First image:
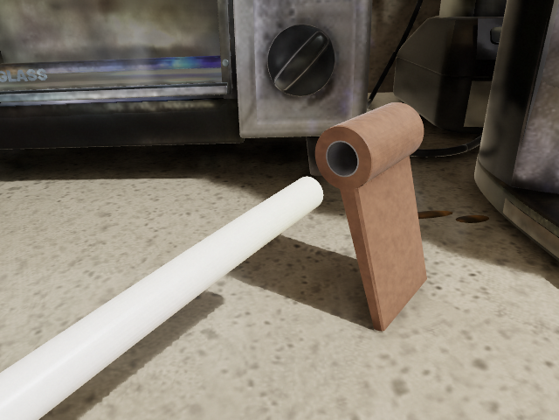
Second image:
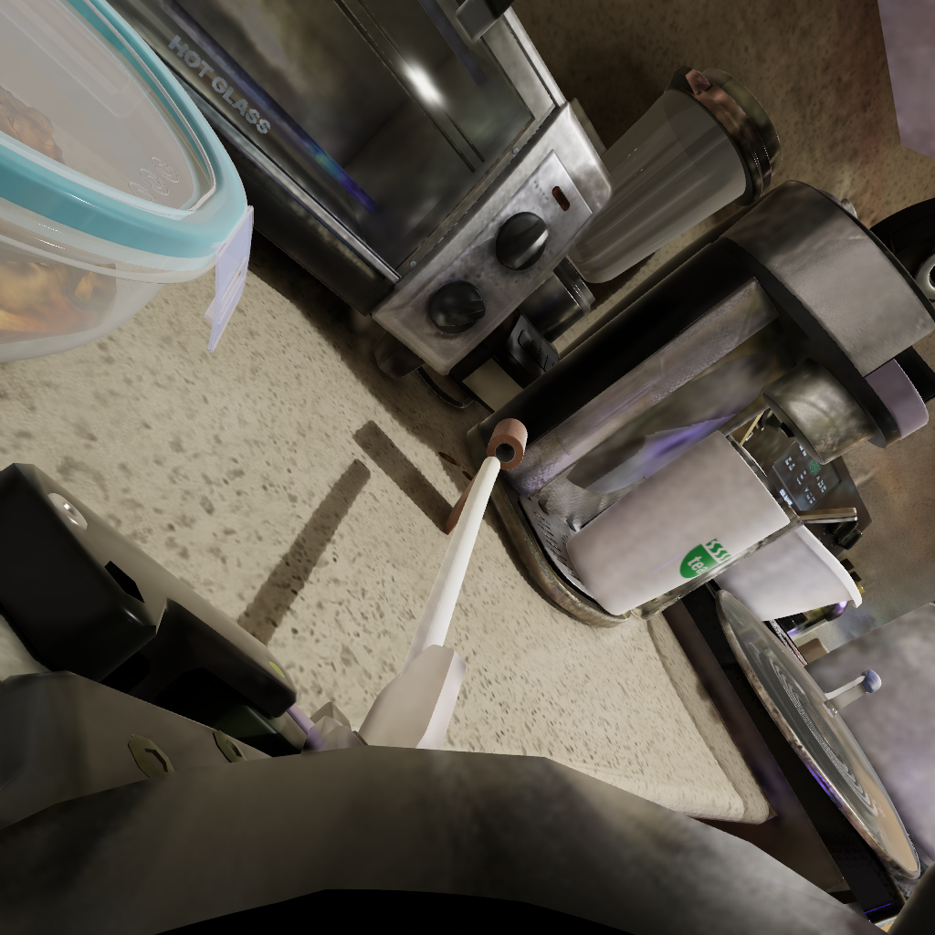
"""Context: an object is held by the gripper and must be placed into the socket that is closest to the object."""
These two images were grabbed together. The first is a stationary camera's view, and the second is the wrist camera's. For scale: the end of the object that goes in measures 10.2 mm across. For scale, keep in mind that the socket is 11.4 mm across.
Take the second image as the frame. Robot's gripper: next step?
Tilt the object's tail end 3 degrees right and 3 degrees toward the camera, pivoting on its leading end. Move the object 5.0 mm right and 4.3 mm toward the camera. Then guide it straight in.
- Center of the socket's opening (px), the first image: (341, 159)
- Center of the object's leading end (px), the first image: (312, 189)
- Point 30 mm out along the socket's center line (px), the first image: (284, 189)
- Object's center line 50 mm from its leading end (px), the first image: (188, 272)
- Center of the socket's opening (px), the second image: (505, 452)
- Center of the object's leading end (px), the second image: (492, 463)
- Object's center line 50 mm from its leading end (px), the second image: (475, 498)
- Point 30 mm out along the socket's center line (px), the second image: (500, 468)
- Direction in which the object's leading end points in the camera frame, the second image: [0.20, -0.34, 0.92]
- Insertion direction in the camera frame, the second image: [0.14, -0.31, 0.94]
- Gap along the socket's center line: 13.9 mm
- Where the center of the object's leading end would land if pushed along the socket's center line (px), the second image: (494, 456)
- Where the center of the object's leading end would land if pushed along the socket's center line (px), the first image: (336, 176)
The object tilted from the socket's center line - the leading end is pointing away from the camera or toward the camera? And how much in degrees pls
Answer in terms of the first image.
Toward, 3 degrees
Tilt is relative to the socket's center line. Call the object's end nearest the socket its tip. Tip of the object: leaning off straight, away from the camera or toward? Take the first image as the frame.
Toward
